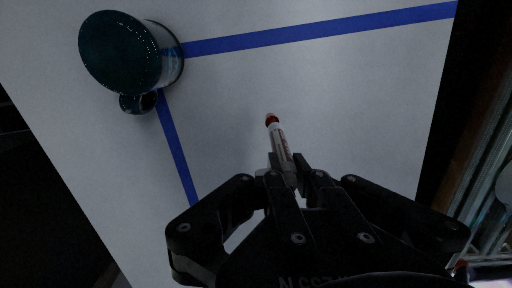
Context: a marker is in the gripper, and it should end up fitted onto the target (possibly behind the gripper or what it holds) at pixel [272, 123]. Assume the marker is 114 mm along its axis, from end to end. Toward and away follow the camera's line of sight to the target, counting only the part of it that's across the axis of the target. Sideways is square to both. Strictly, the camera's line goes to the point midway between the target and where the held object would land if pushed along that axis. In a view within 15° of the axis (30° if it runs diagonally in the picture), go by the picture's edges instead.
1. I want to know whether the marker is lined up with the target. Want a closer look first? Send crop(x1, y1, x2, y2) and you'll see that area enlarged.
crop(220, 100, 320, 200)
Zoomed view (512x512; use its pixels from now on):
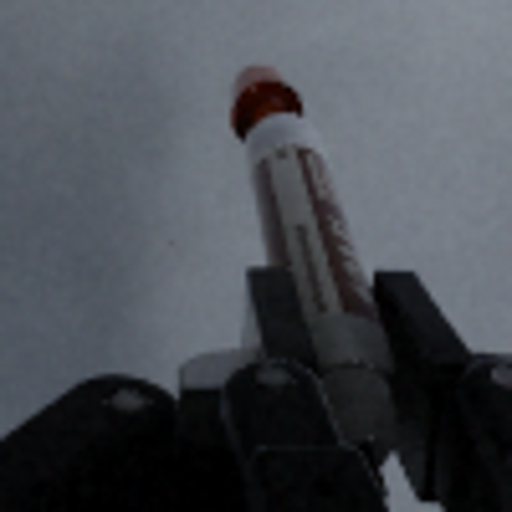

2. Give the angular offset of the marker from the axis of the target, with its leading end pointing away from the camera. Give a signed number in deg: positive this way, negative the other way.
-4.9

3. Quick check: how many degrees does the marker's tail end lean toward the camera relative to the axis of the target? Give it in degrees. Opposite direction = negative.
-4.9

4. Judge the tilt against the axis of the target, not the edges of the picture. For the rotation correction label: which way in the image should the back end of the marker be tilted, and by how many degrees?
Right, 2.7°

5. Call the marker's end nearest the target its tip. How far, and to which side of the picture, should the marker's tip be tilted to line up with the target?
2.7° to the left

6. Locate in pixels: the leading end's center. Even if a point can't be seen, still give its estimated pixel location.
[282, 147]

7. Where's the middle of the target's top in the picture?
[270, 121]

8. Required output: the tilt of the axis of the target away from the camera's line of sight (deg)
19.1 degrees

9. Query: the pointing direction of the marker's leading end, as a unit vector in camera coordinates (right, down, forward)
[-0.03, -0.49, 0.87]

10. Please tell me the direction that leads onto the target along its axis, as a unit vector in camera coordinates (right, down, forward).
[-0.04, -0.40, 0.92]

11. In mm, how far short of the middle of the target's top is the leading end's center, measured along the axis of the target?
Hard to tell from this far: about 9 to 36 mm. A closer look would help.

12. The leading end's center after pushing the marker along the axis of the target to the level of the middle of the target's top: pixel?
[271, 120]

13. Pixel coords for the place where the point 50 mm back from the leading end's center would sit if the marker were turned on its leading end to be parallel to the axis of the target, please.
[316, 236]
